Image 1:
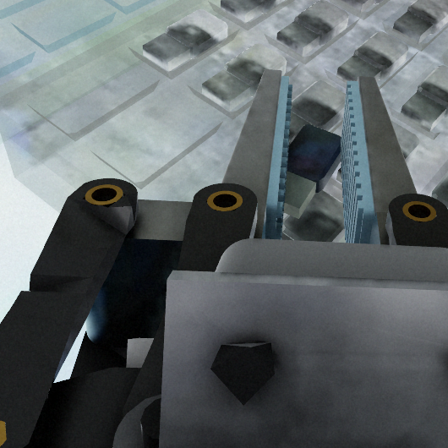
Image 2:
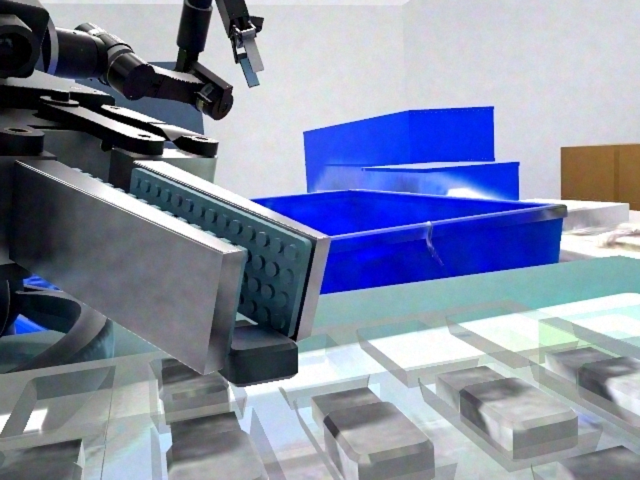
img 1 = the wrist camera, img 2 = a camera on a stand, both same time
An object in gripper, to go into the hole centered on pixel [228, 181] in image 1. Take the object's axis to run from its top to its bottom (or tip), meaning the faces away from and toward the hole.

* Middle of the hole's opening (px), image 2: [308, 358]
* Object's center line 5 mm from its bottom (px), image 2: [242, 340]
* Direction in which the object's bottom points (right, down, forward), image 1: [-0.10, 0.71, 0.69]
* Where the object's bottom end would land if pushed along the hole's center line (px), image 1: [301, 189]
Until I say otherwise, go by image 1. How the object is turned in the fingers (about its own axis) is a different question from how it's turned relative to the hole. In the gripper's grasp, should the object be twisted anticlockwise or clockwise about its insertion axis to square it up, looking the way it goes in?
Anticlockwise
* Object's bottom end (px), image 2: [243, 363]
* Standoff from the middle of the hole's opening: 5.5 mm
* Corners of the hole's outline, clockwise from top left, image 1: [158, 199], [242, 132], [292, 165], [211, 238]
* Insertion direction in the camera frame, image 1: [-0.16, 0.70, 0.70]
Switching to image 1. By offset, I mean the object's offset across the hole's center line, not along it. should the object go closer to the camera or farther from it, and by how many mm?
farther from the camera, 0.6 mm
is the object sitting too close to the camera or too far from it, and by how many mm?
too close to the camera, 0.6 mm
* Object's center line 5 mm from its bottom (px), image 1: [303, 165]
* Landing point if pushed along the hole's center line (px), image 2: [245, 388]
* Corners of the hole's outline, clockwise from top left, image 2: [255, 344], [326, 333], [373, 376], [285, 392]
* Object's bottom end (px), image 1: [303, 177]
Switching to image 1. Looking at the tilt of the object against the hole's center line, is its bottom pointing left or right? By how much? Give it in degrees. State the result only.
Right, 4°
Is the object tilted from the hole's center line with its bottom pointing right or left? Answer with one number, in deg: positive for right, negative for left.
+4
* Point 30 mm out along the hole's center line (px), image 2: [300, 235]
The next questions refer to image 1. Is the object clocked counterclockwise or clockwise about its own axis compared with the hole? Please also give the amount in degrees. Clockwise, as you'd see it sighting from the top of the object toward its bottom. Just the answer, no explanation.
Counterclockwise, 11°
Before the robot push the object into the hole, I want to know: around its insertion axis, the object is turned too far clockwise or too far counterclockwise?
Too far counterclockwise
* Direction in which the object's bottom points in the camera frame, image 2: [0.01, 0.99, 0.11]
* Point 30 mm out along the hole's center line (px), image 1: [231, 106]
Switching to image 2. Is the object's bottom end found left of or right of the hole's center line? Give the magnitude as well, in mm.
Left, 14.8 mm
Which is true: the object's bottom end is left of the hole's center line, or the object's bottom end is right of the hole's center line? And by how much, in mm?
Left, 14.8 mm
